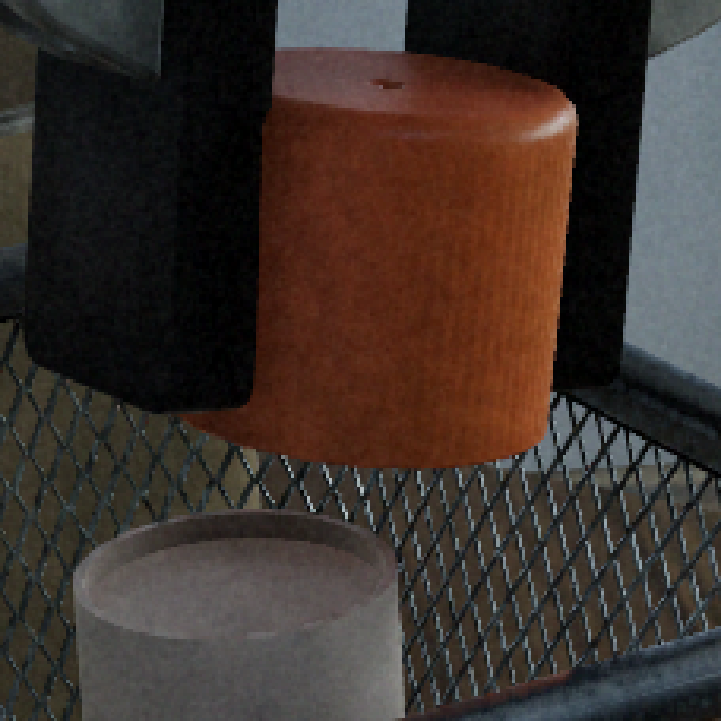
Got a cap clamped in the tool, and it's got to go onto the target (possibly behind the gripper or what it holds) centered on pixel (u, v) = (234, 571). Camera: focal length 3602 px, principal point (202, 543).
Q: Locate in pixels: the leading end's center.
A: (356, 413)

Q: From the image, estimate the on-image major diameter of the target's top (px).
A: 325 px

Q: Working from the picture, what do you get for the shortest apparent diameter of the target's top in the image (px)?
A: 131 px

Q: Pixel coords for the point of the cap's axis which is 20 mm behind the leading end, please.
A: (381, 143)

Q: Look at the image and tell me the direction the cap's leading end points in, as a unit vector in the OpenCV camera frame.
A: [-0.07, 0.95, 0.31]

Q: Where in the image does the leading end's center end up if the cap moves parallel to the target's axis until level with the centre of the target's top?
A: (362, 552)

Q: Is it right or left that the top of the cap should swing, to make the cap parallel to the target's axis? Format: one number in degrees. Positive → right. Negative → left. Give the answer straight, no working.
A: -7.7

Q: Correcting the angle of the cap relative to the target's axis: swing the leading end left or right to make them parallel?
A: Right

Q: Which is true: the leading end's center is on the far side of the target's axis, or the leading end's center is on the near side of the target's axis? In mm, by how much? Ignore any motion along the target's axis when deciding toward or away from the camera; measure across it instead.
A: Far side, 2.1 mm

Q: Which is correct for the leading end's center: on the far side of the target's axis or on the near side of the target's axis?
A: Far side

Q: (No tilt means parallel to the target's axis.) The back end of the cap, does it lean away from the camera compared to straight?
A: Yes

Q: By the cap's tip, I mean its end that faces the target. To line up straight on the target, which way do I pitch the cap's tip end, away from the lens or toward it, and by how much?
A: Away from the lens, 5.3°

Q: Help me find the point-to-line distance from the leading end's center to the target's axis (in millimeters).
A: 9.7 mm
